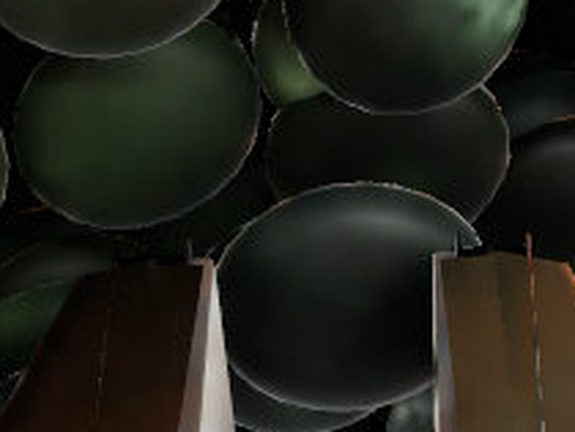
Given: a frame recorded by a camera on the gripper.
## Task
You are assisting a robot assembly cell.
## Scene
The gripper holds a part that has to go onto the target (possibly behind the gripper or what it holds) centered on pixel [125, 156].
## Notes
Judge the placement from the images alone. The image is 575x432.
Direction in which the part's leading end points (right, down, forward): [-0.15, -0.62, 0.77]
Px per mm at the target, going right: 12.5

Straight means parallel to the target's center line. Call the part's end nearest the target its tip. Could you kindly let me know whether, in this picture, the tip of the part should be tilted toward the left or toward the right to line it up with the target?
The tip should be tilted toward the left.
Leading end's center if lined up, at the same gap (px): [161, 311]
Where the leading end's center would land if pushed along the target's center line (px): [296, 134]
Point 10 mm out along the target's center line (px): [142, 232]
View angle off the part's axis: 42 degrees

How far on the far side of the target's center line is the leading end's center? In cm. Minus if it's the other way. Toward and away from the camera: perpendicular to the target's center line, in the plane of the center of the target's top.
0.25

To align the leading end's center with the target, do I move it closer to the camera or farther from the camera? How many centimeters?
0.25 cm closer
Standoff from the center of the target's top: 1.96 cm
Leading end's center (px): [348, 283]
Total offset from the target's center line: 1.41 cm
